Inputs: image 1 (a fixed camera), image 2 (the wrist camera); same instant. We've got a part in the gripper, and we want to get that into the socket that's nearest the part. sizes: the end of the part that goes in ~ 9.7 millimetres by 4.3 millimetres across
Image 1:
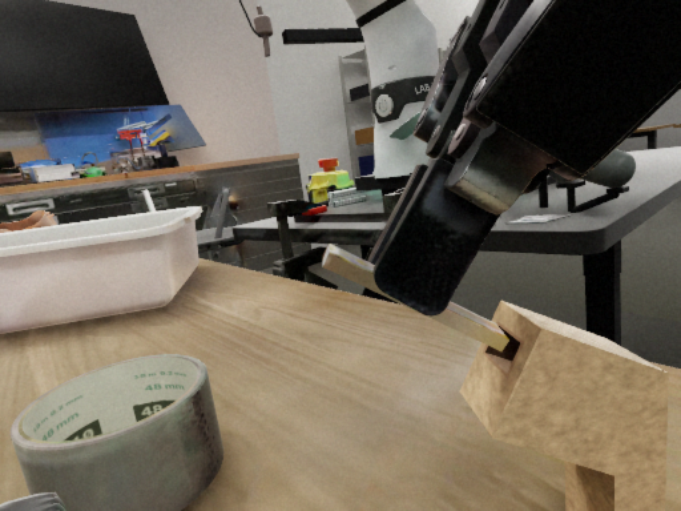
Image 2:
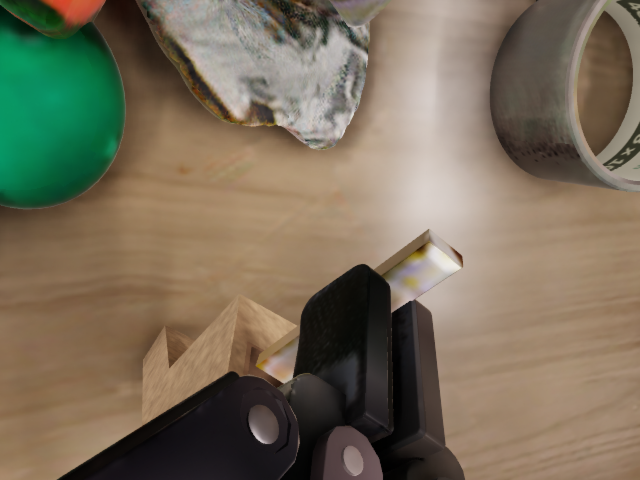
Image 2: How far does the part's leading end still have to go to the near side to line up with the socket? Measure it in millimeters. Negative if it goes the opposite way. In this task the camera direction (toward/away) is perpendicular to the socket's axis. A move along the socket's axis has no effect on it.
-5

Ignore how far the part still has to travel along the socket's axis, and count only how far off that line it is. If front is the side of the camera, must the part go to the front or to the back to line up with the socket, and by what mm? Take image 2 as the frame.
To the back, 5 mm.

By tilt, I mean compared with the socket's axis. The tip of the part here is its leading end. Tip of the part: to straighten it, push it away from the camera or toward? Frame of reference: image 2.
Toward

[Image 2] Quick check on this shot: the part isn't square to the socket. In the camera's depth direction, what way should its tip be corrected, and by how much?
Toward the camera, 3°

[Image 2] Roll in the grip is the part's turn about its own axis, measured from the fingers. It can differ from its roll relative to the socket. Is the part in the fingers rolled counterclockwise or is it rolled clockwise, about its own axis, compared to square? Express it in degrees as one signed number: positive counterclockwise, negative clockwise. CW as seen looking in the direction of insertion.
-8

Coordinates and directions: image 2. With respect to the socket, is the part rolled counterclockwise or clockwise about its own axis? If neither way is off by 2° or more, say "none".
Clockwise

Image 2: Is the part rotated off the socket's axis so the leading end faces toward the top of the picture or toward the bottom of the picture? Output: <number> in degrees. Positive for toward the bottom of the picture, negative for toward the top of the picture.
-5

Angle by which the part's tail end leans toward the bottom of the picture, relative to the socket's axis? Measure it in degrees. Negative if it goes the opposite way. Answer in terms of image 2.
+5
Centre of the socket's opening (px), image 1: [502, 347]
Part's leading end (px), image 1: [500, 337]
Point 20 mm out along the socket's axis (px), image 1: [442, 327]
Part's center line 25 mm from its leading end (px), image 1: [426, 302]
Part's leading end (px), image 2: [271, 370]
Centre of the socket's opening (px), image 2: [273, 372]
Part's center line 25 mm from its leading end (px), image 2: [337, 323]
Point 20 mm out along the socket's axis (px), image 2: [320, 329]
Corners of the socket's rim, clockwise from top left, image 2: [251, 346], [297, 369], [296, 398], [247, 375]
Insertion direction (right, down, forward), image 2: [-0.62, 0.64, 0.45]
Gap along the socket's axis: 4 mm
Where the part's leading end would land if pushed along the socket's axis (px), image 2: [263, 377]
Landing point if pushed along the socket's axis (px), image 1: [511, 341]

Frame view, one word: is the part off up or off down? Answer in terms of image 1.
up

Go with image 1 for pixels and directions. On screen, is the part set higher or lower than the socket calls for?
higher
